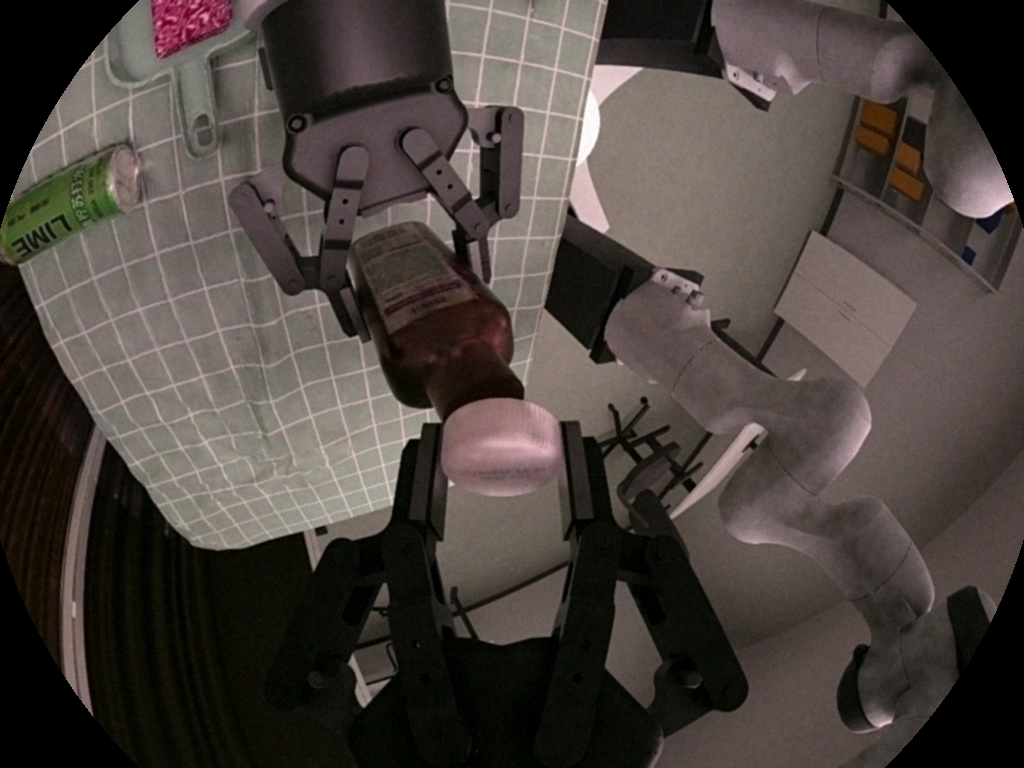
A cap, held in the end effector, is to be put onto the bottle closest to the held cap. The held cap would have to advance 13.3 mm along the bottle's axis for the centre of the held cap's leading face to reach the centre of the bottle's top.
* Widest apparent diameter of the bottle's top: 90 px
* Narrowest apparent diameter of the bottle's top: 54 px
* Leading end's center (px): (501, 433)
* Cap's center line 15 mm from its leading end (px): (501, 470)
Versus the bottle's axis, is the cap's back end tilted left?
Yes
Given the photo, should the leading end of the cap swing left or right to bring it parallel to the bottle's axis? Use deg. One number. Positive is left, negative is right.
27
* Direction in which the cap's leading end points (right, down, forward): [-0.02, -0.75, 0.66]
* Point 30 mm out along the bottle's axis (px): (523, 469)
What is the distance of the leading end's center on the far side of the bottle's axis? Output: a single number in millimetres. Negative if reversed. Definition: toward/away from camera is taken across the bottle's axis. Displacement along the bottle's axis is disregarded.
-0.3
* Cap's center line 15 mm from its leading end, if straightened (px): (521, 465)
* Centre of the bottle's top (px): (485, 409)
